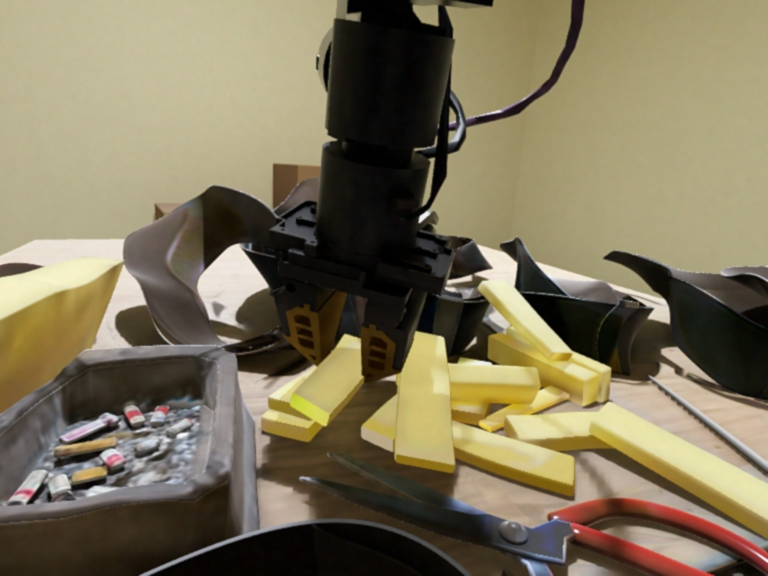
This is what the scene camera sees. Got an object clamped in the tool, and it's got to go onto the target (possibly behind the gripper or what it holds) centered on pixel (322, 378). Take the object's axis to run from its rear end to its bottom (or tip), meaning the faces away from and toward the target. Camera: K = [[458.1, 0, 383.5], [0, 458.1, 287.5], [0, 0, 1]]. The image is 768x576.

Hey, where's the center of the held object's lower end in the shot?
[338, 380]
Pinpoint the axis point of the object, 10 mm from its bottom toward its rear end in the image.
[341, 367]
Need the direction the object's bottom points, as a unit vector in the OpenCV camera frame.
[-0.21, 0.92, 0.32]
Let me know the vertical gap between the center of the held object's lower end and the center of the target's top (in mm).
7.3
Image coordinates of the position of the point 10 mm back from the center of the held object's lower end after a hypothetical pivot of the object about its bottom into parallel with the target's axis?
[339, 366]
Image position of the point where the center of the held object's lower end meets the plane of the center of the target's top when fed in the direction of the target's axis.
[338, 391]
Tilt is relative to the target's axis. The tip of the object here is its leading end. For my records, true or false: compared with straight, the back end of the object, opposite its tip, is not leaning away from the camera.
True
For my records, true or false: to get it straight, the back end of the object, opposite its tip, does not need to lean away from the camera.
False
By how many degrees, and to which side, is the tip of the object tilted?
8.0° to the left
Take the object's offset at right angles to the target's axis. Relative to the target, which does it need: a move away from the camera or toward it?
away
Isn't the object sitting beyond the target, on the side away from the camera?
No
